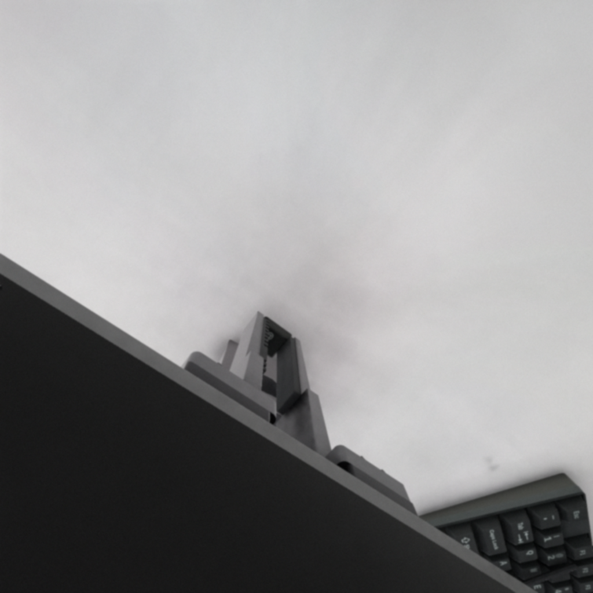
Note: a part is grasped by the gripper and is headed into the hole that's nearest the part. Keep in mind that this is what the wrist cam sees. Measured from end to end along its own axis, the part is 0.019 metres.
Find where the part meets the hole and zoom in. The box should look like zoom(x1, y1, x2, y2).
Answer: zoom(160, 280, 310, 430)
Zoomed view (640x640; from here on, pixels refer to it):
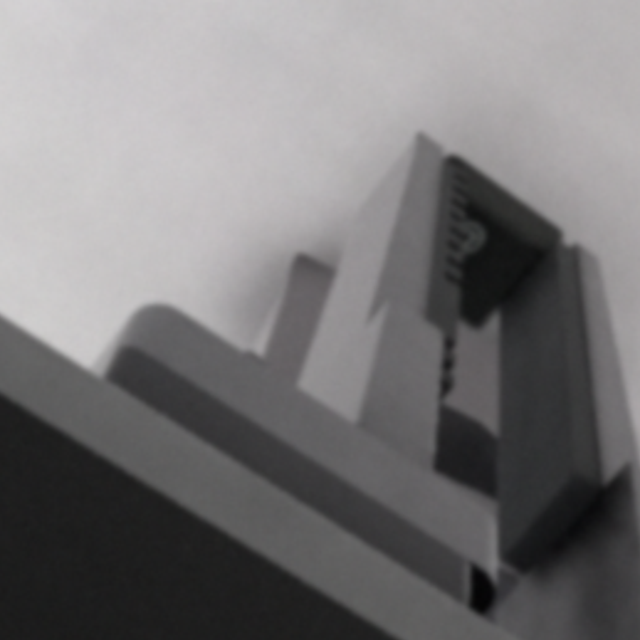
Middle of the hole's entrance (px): (455, 444)
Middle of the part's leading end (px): (419, 299)
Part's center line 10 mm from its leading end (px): (467, 245)
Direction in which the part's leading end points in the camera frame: [-0.63, 0.73, 0.28]
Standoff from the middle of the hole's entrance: 18.7 mm
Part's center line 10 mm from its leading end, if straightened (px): (457, 236)
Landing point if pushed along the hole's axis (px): (352, 413)
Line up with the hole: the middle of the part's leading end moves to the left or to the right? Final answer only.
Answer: Right
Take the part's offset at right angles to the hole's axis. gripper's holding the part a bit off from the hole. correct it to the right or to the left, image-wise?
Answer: to the right
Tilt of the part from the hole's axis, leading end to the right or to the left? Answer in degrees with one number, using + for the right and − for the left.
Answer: -10
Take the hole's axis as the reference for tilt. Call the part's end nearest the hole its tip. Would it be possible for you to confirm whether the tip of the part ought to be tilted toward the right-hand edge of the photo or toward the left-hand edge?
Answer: It ought to be tilted toward the right-hand edge.
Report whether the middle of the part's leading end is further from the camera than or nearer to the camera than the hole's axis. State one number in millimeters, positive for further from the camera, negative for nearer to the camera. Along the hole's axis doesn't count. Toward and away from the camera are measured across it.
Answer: -7.3
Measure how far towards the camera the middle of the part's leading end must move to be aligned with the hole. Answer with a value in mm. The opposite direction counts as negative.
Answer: -7.3
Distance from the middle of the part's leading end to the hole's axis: 15.5 mm
